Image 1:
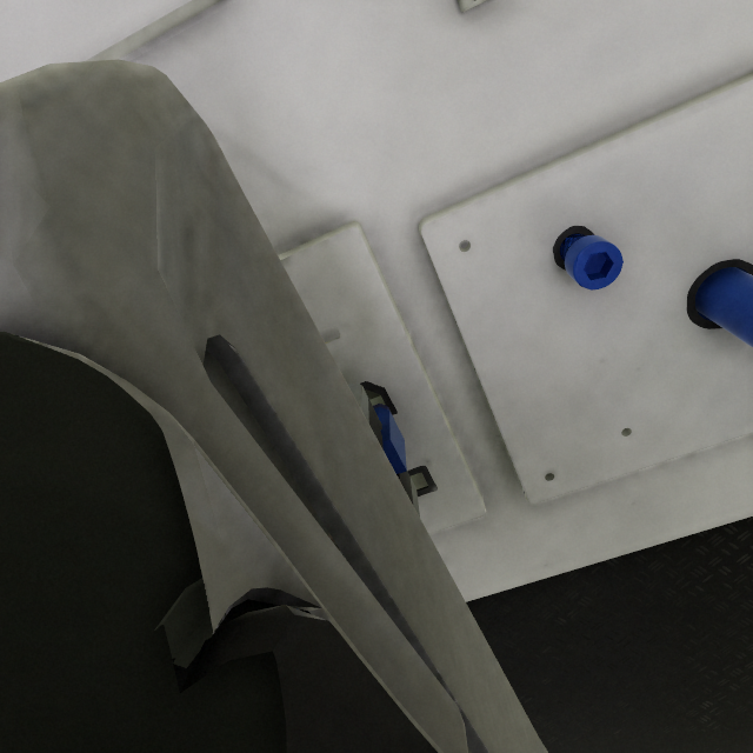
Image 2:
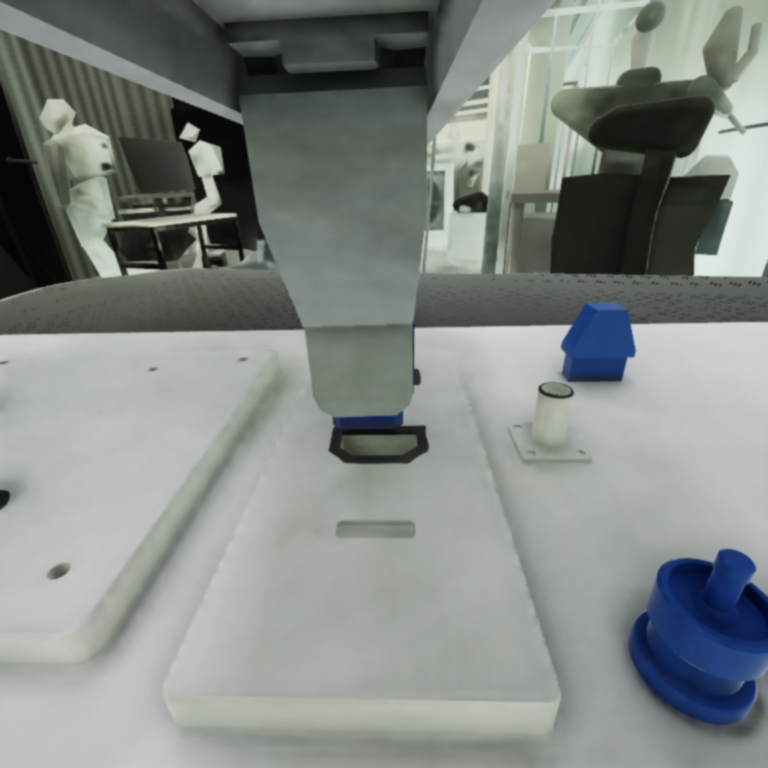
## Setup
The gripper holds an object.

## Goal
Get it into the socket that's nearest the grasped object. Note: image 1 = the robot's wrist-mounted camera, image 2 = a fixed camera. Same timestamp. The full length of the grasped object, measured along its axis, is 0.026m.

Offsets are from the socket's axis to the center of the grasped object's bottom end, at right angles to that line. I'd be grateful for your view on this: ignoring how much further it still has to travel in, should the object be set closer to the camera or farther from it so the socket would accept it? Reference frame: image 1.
closer

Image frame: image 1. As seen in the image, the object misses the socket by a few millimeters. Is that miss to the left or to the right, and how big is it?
To the right, 4 mm

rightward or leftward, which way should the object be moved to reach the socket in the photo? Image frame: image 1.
leftward
